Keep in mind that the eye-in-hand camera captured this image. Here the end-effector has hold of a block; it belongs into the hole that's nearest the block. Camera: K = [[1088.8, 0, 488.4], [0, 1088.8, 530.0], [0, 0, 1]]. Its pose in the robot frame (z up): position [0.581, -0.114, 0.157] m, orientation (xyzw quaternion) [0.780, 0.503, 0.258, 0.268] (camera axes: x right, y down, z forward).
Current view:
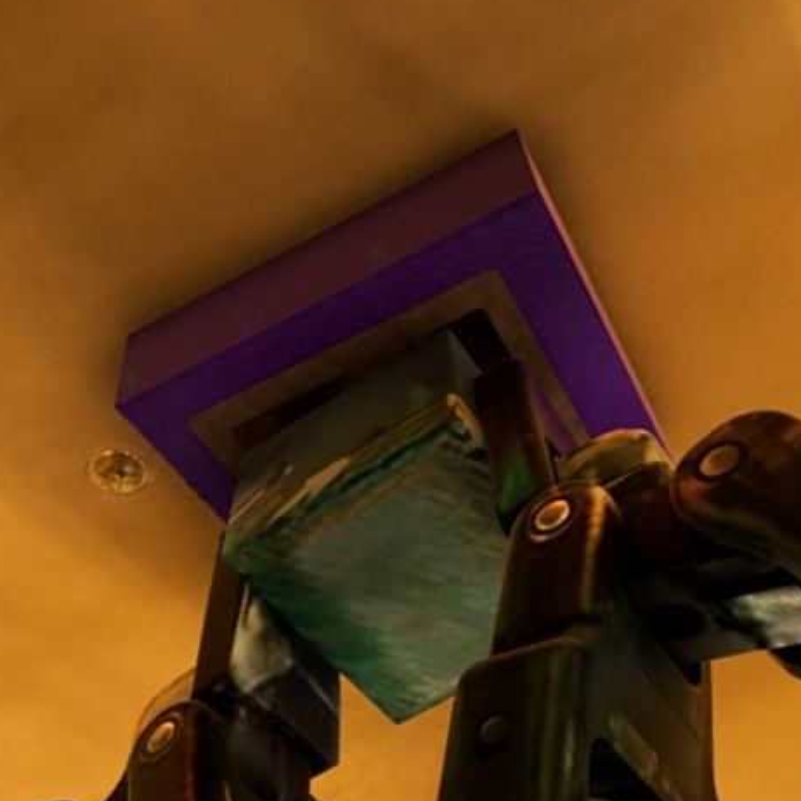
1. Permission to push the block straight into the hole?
Not yet. Tilt the block's back end 2° right and 7° to the far side, pivoting on its leading end. Turn it 6° clockwise, as seen from its back end. Move the block 2.2 mm to the far side. Then slide it straight in.

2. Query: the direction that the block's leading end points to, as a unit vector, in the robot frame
[0.13, 0.00, -0.99]

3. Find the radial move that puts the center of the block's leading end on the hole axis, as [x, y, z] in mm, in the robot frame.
[2.5, 0.4, 0.0]

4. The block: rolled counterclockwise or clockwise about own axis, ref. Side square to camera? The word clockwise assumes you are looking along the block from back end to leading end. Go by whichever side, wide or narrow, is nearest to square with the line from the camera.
Counterclockwise

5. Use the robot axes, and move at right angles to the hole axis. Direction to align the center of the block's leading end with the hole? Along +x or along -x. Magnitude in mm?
+x, 2.5 mm
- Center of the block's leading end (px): [417, 481]
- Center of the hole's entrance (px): [423, 470]
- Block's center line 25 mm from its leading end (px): [423, 579]
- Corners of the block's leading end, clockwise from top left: [241, 452], [446, 323], [582, 508], [393, 613]
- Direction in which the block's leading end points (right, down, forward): [-0.09, -0.58, 0.81]
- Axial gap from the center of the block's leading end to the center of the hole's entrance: 5.1 mm
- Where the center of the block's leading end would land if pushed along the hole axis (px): [415, 461]
